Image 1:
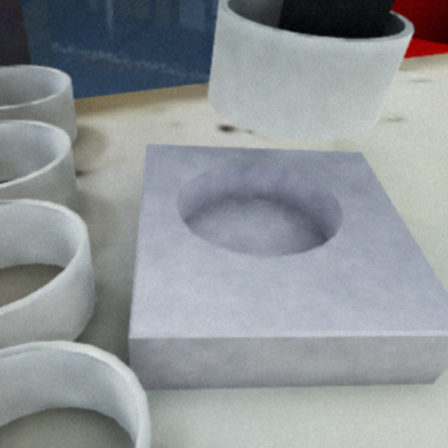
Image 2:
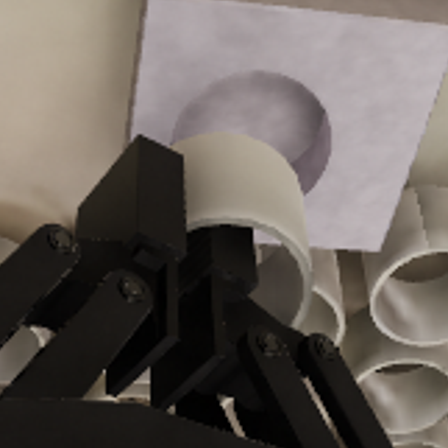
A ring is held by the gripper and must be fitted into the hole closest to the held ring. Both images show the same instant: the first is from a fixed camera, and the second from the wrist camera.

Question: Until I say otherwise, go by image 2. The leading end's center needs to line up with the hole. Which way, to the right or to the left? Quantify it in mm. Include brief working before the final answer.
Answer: Leading end at (217,211), hole at (251,148)
Gap along the axis ≈ 20.4 mm
Pushed straight in, it lands at (214,126)
Its miss has a component of 36.2 px to the left
Scale that way ≈ 5.63 px/mm
Offset = 36.2 / 5.63 = 6.4 mm
=> Right, 6.4 mm
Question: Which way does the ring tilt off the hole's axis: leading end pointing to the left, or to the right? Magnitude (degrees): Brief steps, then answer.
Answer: Leading end at (217,211)
10 mm back along its center line: (219,258)
If it were straight, that would be at (218,258)
The difference has a component of 0.4 px to the right
At about 6.49 px/mm, that's 0.4 / 6.49 = 0.1 mm
Its back end leans asin(0.1 / 10) = 1° that way, so its leading end points to the left
=> Left, 1 degree
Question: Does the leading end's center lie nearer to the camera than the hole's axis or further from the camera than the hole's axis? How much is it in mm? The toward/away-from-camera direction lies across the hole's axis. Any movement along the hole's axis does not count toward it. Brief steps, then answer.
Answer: Image 2: leading end at (217,211), hole at (251,148)
Image 1: leading end at (293,103), hole at (260,204)
Let g be the gap along the axis, d the offset away from image 2's camera, and s the offset to the right in image 2
s ≈ -6.4 mm
In image 2 it looks 9.7 mm out along the axis: 0.69 g + 0.73 d + 0.02 s = 9.7
In image 1 it looks 21.1 mm out along the axis: 0.77 g - 0.31 d - 0.56 s = 21.1
Solving: g = 20.4 mm, d = -5.8 mm
=> Nearer, 5.8 mm
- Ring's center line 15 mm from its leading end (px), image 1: (312,28)
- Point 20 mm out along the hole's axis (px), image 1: (278,123)
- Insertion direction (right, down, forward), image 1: [-0.09, 0.79, 0.61]
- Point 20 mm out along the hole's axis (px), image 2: (257,231)
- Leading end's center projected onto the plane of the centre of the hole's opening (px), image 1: (274,183)
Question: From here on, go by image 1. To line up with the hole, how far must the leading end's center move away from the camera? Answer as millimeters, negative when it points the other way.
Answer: -8.5
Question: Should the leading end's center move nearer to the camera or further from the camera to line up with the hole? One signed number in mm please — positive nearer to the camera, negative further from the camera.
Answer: +8.5
